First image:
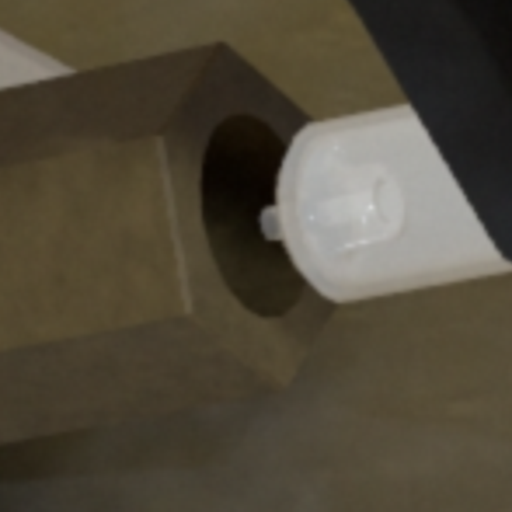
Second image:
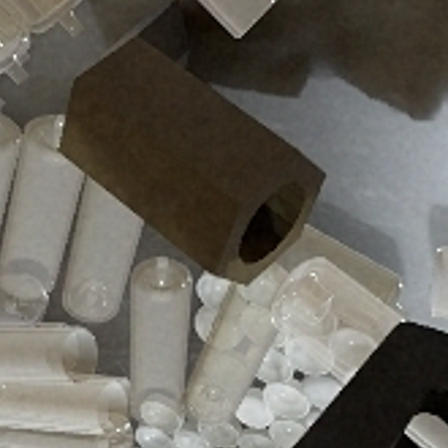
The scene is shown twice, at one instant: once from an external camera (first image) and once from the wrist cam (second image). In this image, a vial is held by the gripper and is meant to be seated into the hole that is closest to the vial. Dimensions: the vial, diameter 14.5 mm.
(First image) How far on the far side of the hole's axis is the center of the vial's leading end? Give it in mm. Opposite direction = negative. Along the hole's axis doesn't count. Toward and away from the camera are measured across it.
-7
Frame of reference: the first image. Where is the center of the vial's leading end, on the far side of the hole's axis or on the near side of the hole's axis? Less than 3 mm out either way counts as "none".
near side
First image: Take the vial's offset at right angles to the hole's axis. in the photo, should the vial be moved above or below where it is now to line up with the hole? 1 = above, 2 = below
1
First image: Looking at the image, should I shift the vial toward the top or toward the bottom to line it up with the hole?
Shift it toward the top of the image.
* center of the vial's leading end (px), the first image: (269, 224)
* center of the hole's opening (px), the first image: (256, 215)
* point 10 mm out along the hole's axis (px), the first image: (362, 194)
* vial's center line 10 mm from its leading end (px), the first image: (376, 203)
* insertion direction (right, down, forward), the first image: [-0.87, 0.20, 0.45]
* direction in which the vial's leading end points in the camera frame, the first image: [-0.87, 0.19, 0.45]
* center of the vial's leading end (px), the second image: (274, 272)
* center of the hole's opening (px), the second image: (272, 223)
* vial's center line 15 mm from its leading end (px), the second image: (340, 324)
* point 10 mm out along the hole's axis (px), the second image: (316, 256)
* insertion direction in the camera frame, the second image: [-0.75, -0.58, 0.32]
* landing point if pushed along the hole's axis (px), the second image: (253, 256)
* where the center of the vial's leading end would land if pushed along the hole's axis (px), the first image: (216, 234)
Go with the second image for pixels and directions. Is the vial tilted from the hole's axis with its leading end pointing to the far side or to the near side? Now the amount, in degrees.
0°
